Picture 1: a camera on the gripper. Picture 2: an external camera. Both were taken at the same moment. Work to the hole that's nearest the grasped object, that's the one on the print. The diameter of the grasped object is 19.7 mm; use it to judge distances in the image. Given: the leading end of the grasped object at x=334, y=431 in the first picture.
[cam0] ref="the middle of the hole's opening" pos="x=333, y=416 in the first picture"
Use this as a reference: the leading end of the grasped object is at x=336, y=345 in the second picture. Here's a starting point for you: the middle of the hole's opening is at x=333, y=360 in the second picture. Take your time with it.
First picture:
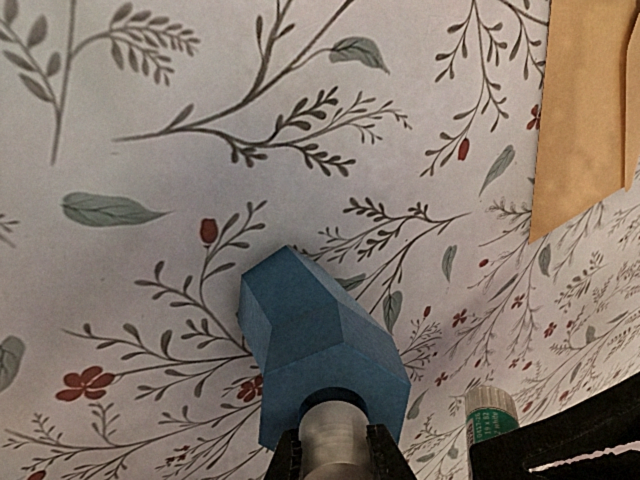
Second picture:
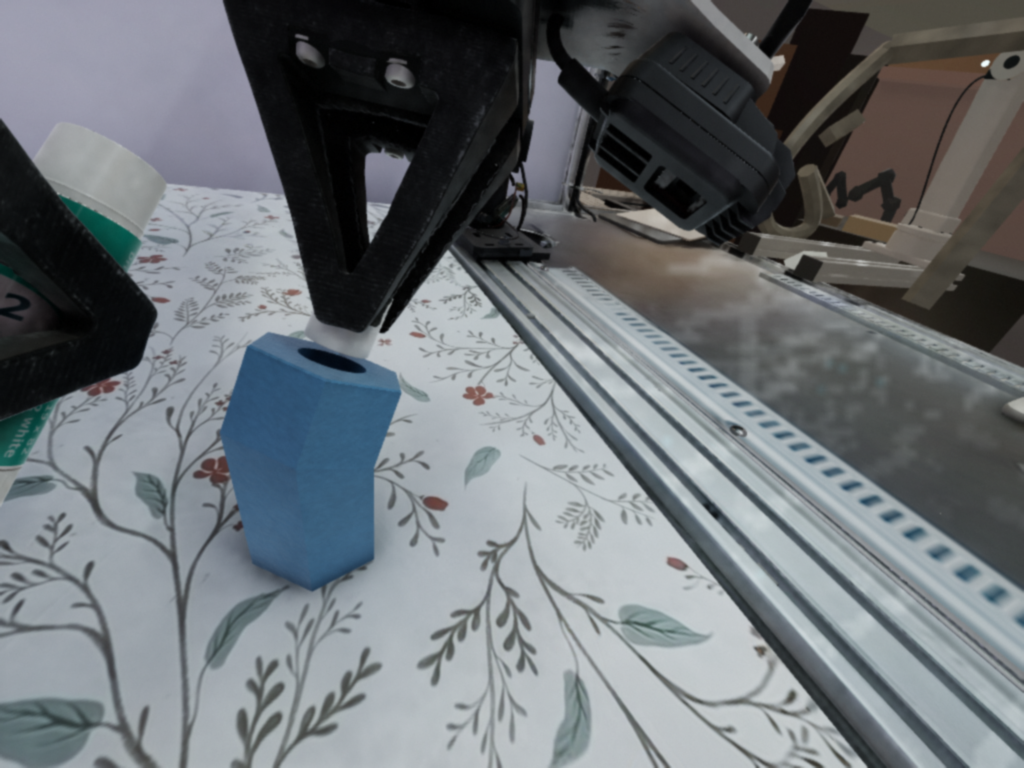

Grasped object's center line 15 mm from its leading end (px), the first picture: x=338, y=478
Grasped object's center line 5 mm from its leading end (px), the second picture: x=343, y=330
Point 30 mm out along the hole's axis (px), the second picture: x=364, y=268
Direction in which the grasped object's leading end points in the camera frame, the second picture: [-0.43, 0.90, 0.12]
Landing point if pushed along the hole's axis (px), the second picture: x=331, y=360
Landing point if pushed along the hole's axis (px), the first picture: x=333, y=417
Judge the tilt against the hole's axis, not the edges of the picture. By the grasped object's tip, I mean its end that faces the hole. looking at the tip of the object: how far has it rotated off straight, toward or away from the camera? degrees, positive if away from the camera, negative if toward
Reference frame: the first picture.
+4°
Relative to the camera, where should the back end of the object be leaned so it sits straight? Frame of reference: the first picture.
Away from the camera
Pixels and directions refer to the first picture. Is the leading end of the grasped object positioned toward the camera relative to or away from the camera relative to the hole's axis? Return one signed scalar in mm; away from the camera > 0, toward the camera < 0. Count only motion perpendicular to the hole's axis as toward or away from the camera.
0
